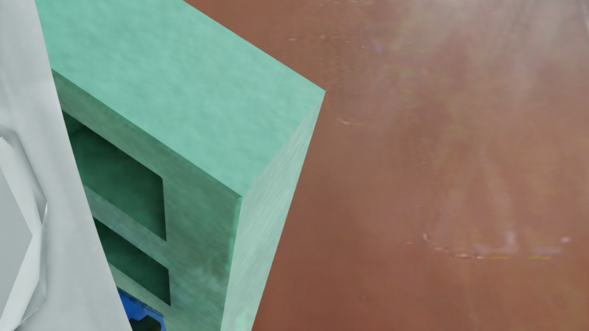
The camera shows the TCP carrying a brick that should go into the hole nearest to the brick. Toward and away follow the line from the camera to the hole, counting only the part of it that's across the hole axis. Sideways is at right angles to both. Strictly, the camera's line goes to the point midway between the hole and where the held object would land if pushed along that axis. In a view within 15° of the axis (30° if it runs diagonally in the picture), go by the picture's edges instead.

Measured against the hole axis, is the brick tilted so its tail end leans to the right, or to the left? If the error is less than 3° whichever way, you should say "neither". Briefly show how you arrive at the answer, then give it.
Leading end at (117, 287)
10 mm back along its center line: (97, 318)
If it were straight, that would be at (94, 315)
The difference has a component of 4.5 px to the right
At about 3.58 px/mm, that's 4.5 / 3.58 = 1.3 mm
Its tail end leans asin(1.3 / 10) = 7° that way, so its leading end points to the left
Final answer: Right

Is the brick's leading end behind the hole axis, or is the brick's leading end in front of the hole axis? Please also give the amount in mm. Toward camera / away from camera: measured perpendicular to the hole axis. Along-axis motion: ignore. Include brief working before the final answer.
Leading end at (117, 287), hole at (119, 253)
Gap along the axis ≈ 8.5 mm
Pushed straight in, it lands at (136, 264)
Its miss has a component of 2.6 px toward the viewer
Scale that way ≈ 0.76 px/mm
Offset = 2.6 / 0.76 = 3.4 mm
Final answer: In front, 3.4 mm

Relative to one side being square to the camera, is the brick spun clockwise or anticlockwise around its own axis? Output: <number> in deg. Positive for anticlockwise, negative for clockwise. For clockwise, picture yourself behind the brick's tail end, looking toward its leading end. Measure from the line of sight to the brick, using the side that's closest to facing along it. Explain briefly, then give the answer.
Across its leading end, its midline runs from (79, 263) to (157, 311)
Square to the camera, that would run from (75, 262) to (158, 312)
So it's rolled about 20° anticlockwise
Final answer: 20

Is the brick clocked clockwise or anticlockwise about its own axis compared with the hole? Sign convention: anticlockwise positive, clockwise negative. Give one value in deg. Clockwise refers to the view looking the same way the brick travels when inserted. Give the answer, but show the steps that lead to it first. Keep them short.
Across its leading end, its midline runs from (79, 263) to (157, 311)
Matched to the hole, that would run from (77, 262) to (158, 312)
So it's rolled about 6° anticlockwise
Final answer: 6

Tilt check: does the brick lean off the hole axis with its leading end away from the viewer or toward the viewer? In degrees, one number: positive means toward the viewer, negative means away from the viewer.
11

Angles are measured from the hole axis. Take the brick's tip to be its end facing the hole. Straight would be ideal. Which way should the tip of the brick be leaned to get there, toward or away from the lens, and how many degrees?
Away from the lens, 11°

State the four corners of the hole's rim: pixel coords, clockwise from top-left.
(60, 193), (168, 269), (170, 306), (77, 240)

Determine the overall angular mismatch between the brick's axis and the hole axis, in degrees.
13°
